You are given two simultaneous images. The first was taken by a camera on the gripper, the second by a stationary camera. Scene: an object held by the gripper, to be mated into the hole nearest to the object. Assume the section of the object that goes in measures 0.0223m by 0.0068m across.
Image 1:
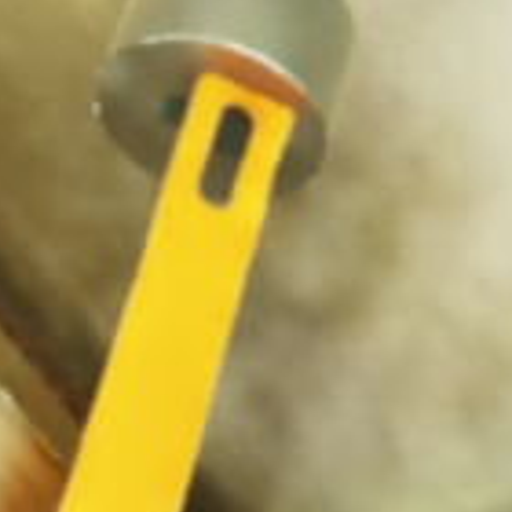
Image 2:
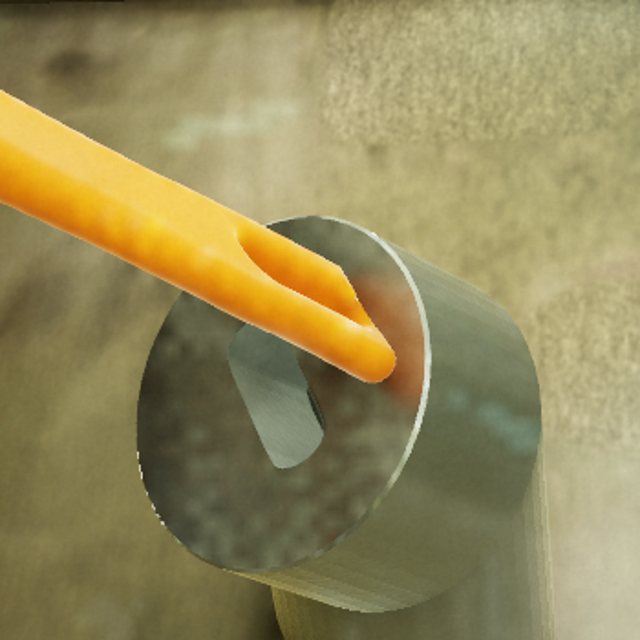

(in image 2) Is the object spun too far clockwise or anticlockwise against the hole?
anticlockwise
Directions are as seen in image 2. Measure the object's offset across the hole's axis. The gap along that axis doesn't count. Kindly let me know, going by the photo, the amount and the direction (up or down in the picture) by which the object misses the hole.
Up, 13.6 mm
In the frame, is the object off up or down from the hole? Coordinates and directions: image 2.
up
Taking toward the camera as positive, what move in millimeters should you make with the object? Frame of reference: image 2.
-11.1 mm
